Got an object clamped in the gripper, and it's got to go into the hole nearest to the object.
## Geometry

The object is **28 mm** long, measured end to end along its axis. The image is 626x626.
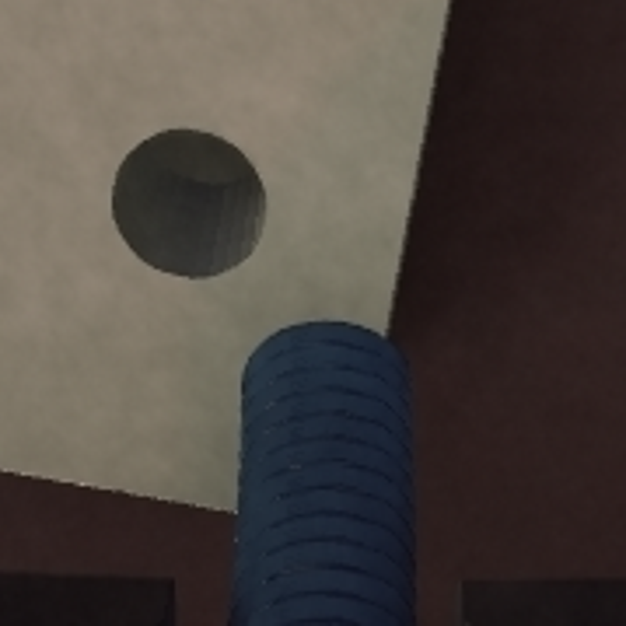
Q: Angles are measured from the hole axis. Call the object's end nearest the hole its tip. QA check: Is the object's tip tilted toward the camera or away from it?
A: The tip is tilted 24° toward the camera.

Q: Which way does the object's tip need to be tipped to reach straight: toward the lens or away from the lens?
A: Away from the lens, by 24°.

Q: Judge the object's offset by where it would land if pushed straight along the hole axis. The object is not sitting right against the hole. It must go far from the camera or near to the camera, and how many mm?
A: Far from the camera, by 3.3 mm.

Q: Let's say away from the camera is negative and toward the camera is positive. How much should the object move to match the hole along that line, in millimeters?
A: -3.3 mm

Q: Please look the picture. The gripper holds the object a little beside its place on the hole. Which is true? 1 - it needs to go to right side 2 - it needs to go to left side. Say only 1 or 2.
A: 2

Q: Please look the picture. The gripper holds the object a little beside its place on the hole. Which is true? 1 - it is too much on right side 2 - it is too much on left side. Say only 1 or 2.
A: 1

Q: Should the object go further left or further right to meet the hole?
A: left
